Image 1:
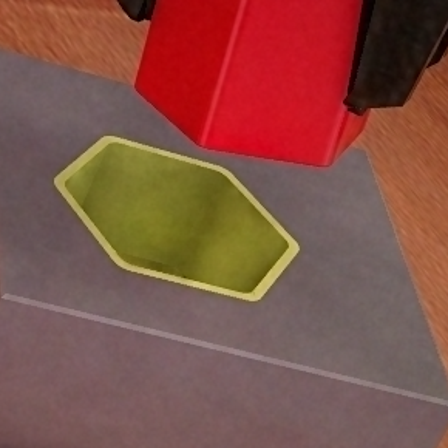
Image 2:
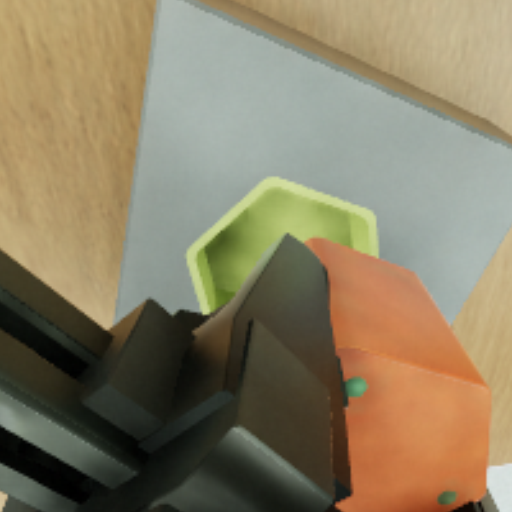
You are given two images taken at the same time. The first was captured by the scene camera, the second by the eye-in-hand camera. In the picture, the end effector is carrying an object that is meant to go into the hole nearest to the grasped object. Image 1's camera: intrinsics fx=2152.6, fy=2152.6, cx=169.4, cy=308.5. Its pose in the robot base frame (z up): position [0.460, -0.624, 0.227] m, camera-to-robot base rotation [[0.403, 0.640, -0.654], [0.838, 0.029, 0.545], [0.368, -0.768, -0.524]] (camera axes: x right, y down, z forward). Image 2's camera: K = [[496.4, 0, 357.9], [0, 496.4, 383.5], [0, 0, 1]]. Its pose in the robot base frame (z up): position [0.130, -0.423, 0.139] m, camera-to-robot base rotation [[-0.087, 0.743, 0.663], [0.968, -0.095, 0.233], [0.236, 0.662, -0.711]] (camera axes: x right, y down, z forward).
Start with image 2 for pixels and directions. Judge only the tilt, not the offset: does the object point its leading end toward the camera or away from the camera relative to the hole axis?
Away
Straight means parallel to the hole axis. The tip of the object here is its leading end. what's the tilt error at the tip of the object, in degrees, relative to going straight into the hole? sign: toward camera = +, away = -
-8°
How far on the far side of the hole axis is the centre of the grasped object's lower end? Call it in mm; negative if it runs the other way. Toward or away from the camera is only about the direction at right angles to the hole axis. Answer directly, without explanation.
+1.1
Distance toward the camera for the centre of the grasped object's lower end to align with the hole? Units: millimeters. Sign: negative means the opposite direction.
+1.1
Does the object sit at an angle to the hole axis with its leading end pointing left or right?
Right
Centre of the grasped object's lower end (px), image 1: (247, 108)
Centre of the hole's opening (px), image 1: (175, 215)
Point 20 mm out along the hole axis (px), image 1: (217, 126)
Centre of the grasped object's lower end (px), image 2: (327, 339)
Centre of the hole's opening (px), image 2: (288, 280)
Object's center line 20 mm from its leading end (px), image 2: (339, 396)
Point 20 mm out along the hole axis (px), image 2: (301, 329)
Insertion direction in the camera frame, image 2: [-0.24, -0.66, 0.71]
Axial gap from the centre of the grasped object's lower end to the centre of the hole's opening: 24.2 mm
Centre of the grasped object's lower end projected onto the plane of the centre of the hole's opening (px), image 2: (308, 279)
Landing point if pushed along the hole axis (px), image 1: (196, 216)
